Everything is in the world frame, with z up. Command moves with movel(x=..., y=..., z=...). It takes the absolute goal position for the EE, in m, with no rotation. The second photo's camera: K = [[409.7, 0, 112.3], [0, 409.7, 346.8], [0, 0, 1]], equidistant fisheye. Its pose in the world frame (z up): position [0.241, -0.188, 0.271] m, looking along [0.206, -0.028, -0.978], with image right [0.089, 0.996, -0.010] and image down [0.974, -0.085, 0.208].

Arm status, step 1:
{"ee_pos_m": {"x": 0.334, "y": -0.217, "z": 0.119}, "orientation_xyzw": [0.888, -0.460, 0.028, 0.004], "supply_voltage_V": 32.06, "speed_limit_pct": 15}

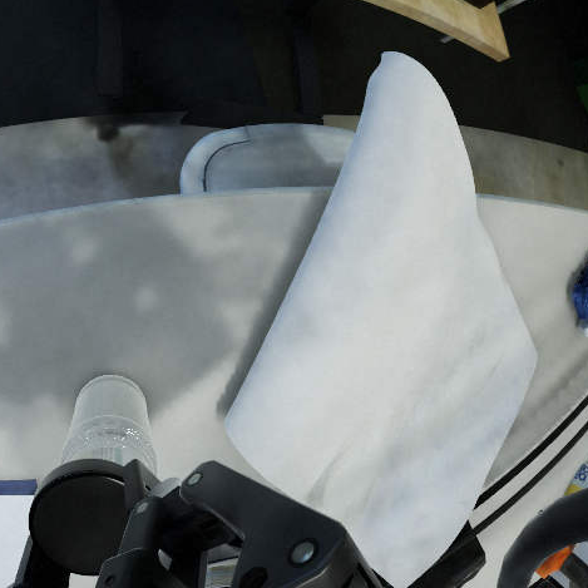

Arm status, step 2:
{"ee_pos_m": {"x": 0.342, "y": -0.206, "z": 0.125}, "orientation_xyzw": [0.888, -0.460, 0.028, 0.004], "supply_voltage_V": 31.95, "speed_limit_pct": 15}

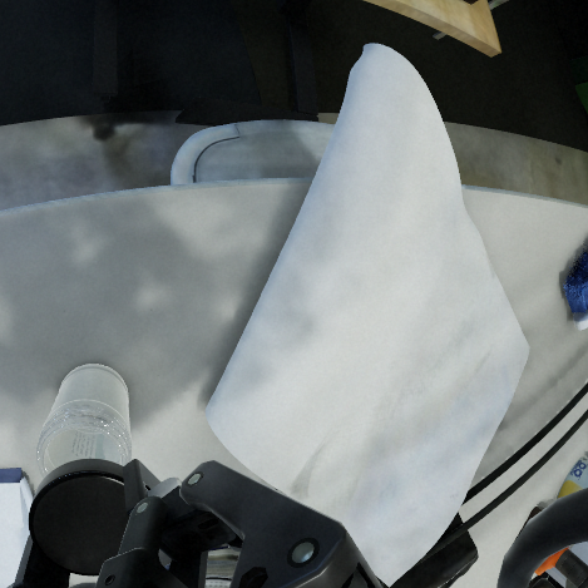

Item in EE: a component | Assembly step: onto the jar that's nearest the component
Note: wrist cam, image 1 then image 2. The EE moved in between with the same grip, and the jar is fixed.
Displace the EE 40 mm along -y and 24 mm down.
movel(x=0.342, y=-0.246, z=0.101)
